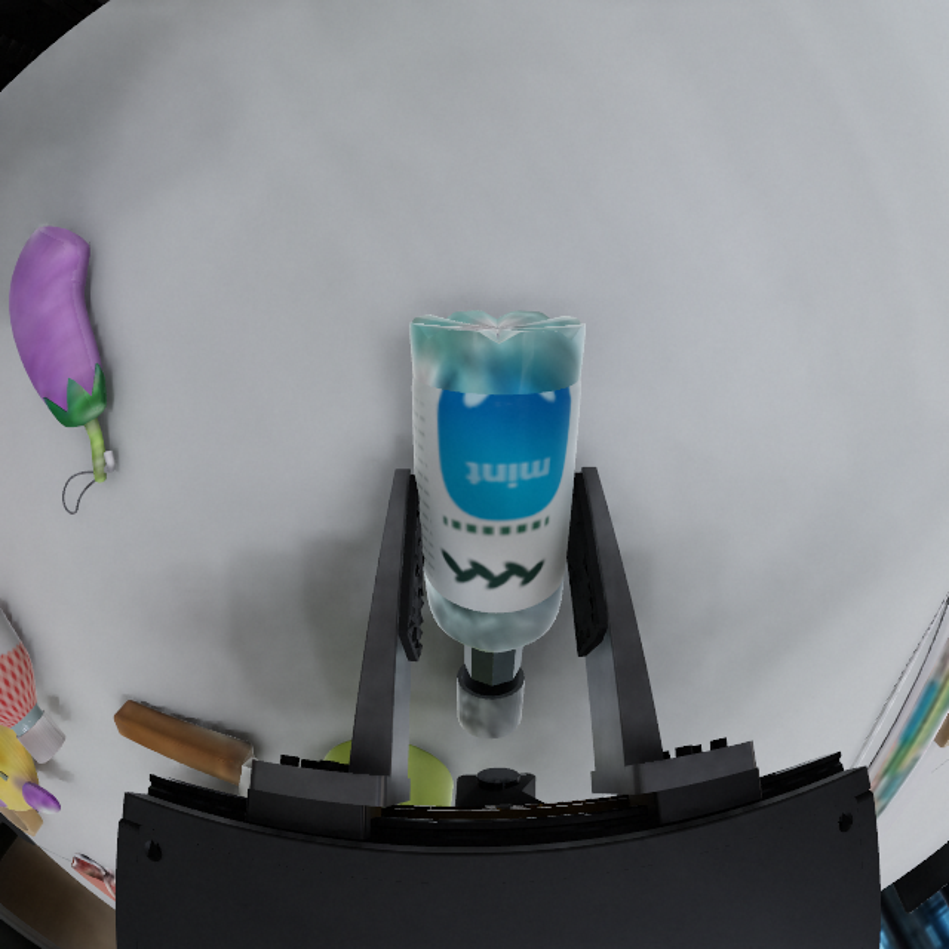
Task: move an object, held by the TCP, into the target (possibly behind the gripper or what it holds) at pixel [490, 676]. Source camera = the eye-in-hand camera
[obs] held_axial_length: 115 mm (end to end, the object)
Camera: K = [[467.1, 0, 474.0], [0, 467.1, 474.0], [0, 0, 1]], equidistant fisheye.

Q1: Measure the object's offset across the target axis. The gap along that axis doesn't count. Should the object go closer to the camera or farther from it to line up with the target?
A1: Farther
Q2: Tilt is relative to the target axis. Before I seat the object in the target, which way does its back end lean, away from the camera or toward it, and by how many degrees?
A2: Toward the camera, by 8.8 degrees.
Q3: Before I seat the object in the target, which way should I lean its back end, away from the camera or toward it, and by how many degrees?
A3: Away from the camera, by 8.8 degrees.
